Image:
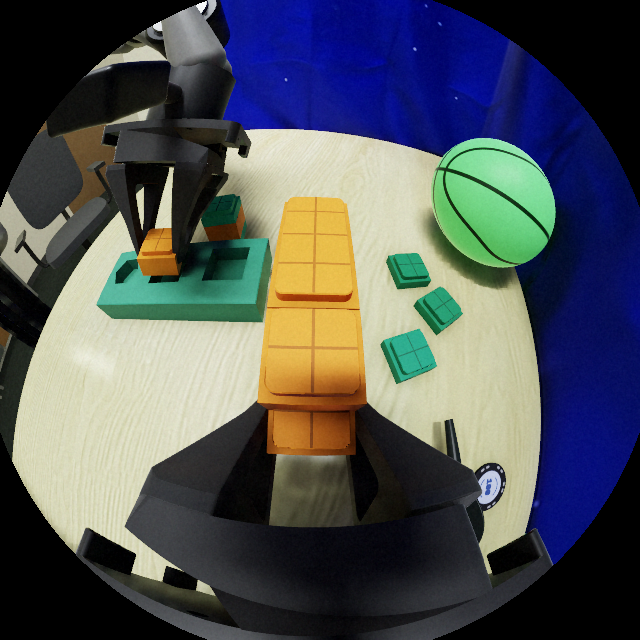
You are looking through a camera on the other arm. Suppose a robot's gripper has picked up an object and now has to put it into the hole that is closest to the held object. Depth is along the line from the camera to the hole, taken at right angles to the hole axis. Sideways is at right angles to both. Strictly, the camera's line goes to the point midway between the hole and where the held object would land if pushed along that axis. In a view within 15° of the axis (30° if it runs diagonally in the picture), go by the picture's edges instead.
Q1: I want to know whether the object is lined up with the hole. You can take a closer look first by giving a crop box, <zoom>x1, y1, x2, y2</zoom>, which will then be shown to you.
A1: <zoom>120, 210, 220, 310</zoom>
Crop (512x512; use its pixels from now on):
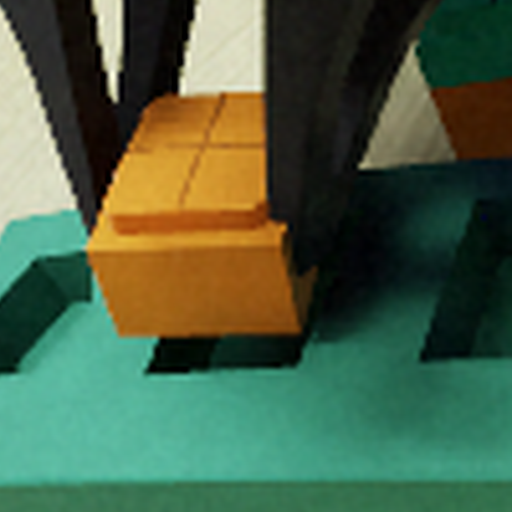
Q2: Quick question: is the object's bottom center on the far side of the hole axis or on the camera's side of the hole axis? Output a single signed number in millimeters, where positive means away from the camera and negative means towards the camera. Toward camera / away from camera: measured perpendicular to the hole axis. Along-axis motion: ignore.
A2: 0
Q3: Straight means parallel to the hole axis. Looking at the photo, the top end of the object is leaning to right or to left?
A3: right
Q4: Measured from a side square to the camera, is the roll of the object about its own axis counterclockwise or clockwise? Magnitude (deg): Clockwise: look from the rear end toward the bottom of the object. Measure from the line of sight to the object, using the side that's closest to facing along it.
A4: Clockwise, 25°
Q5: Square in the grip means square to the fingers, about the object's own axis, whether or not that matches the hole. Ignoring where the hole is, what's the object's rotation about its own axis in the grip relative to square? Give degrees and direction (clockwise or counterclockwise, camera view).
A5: 10° counterclockwise
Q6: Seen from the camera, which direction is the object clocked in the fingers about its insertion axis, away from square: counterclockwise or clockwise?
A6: counterclockwise
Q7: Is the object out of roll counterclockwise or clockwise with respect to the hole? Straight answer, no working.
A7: Counterclockwise
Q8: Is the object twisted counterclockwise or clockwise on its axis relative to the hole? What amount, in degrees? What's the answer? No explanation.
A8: Counterclockwise, 10°
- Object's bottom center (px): (230,259)
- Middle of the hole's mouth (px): (251,290)
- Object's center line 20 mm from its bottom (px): (207,166)
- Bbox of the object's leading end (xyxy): [118, 190, 339, 337]
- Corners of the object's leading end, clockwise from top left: (170,194), (339,190), (301,334), (118,337)
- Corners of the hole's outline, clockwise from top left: (213,224), (363,208), (298,367), (142,375)
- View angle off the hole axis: 53°
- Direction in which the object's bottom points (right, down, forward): [-0.30, 0.50, 0.81]
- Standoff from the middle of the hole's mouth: 8 mm
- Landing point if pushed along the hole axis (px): (249,289)
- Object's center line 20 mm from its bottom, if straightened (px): (175,173)
